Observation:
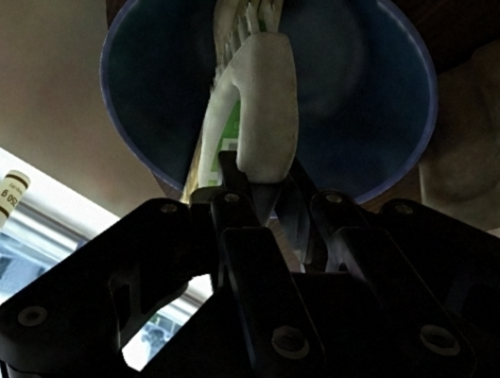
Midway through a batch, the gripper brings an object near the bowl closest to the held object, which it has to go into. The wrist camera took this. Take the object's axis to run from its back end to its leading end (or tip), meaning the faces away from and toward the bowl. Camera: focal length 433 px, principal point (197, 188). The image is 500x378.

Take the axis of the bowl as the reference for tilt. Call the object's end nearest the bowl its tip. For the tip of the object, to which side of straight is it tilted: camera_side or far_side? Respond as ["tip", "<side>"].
["tip", "camera_side"]

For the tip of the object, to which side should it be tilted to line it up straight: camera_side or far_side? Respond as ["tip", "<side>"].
["tip", "far_side"]

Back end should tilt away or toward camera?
toward

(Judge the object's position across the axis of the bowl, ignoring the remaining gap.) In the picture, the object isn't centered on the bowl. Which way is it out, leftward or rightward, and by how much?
Leftward, 8.4 mm

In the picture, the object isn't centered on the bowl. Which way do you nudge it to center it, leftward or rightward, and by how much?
Rightward, 8.4 mm

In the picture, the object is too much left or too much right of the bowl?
Too much left

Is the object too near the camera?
Yes

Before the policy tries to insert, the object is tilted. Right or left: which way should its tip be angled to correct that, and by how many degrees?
Right, 15 degrees

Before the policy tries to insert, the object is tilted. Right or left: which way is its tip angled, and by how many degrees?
Left, 15 degrees

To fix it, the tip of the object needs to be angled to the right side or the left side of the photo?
It needs to be angled to the right side.
